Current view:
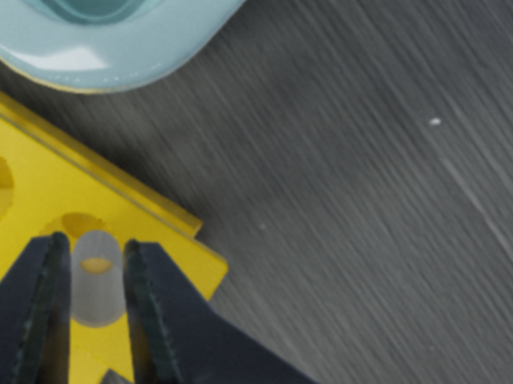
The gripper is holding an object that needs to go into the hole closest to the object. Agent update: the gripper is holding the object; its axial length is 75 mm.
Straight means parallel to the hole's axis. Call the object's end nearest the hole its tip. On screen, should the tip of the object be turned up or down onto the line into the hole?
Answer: up
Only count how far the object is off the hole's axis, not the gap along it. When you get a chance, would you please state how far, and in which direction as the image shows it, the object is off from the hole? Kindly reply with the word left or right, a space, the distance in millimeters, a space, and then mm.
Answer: right 5.3 mm
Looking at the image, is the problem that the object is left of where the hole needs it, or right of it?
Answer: It's right of it.
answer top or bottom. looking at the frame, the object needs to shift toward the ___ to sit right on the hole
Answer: bottom
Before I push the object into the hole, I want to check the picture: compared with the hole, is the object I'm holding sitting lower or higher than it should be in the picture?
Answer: higher
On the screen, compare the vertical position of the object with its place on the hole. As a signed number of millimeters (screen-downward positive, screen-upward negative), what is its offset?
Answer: -1.8 mm
